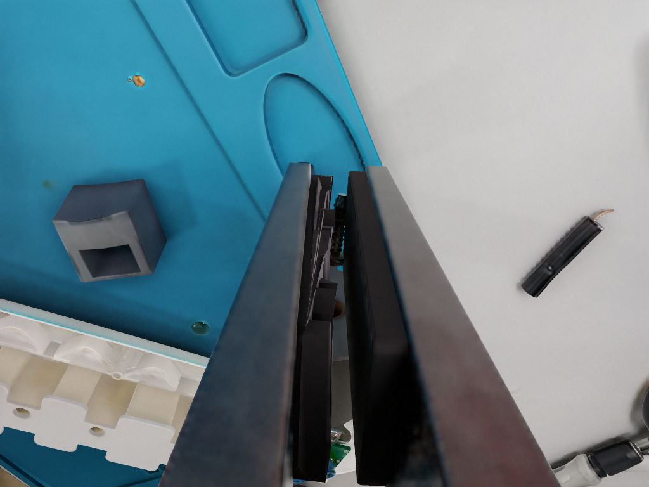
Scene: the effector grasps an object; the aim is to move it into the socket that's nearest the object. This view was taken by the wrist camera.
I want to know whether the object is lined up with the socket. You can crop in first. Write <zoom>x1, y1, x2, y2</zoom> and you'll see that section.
<zoom>210, 150, 400, 340</zoom>
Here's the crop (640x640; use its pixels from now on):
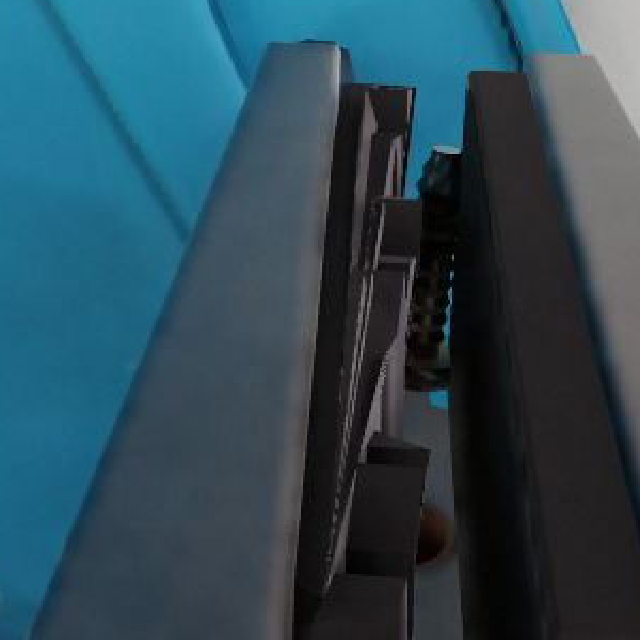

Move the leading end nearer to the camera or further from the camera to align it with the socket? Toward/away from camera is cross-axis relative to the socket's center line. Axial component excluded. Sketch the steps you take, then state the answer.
Leading end at (413, 382), socket at (390, 529)
Gap along the axis ≈ 8.8 mm
Pushed straight in, it lands at (389, 500)
Its miss has a component of 28.2 px further from the camera
Scale that way ≈ 11.24 px/mm
Offset = 28.2 / 11.24 = 2.5 mm
Answer: Nearer

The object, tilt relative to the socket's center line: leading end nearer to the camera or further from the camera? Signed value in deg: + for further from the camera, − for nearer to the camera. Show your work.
If it were straight, the object would be seen about 54° from end-on
It's seen about 65° from end-on
Its tail end leans 65 - 54 = 11° further from the camera, so its leading end points nearer to the camera
Answer: -11

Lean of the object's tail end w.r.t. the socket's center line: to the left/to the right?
Left
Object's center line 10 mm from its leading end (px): (441, 215)
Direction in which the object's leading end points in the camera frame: [-0.14, 0.91, 0.39]
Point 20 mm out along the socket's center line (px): (449, 235)
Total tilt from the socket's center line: 11 degrees
